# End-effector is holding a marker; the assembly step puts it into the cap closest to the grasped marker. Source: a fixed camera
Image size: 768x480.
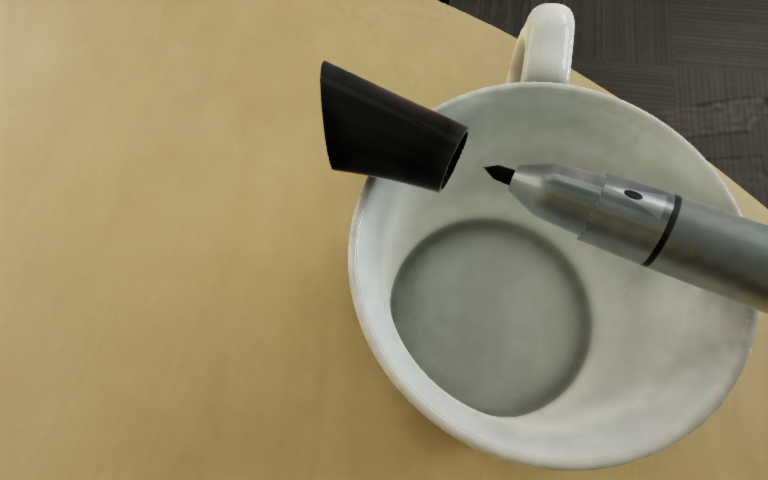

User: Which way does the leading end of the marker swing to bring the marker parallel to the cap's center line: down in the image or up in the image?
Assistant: Up
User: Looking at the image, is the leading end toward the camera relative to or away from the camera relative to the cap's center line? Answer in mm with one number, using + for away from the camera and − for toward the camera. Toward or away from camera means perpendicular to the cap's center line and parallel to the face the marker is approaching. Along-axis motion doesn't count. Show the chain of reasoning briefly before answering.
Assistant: Leading end at (483, 167), cap at (454, 160)
Gap along the axis ≈ 6.6 mm
Pushed straight in, it lands at (456, 155)
Its miss has a component of 0.6 px toward the camera
Scale that way ≈ 0.51 px/mm
Offset = 0.6 / 0.51 = 1.2 mm
Answer: -1.2
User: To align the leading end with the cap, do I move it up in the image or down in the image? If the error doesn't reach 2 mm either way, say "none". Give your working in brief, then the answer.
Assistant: Leading end at (483, 167), cap at (454, 160)
Gap along the axis ≈ 6.6 mm
Pushed straight in, it lands at (456, 155)
Its miss has a component of 6.0 px up in the image
Scale that way ≈ 4.55 px/mm
Offset = 6.0 / 4.55 = 1.3 mm
Answer: none
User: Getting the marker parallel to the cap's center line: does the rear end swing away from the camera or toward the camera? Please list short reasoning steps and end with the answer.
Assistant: Leading end at (483, 167)
50 mm back along its center line: (729, 256)
If it were straight, that would be at (710, 268)
The difference has a component of 12.6 px toward the camera
At about 2.36 px/mm, that's 12.6 / 2.36 = 5.3 mm
Its rear end leans asin(5.3 / 50) = 6° that way, so its leading end points away from the camera
Answer: Away
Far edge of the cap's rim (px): (457, 162)
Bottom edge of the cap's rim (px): (440, 189)
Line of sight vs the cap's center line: 83°
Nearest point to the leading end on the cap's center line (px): (480, 172)
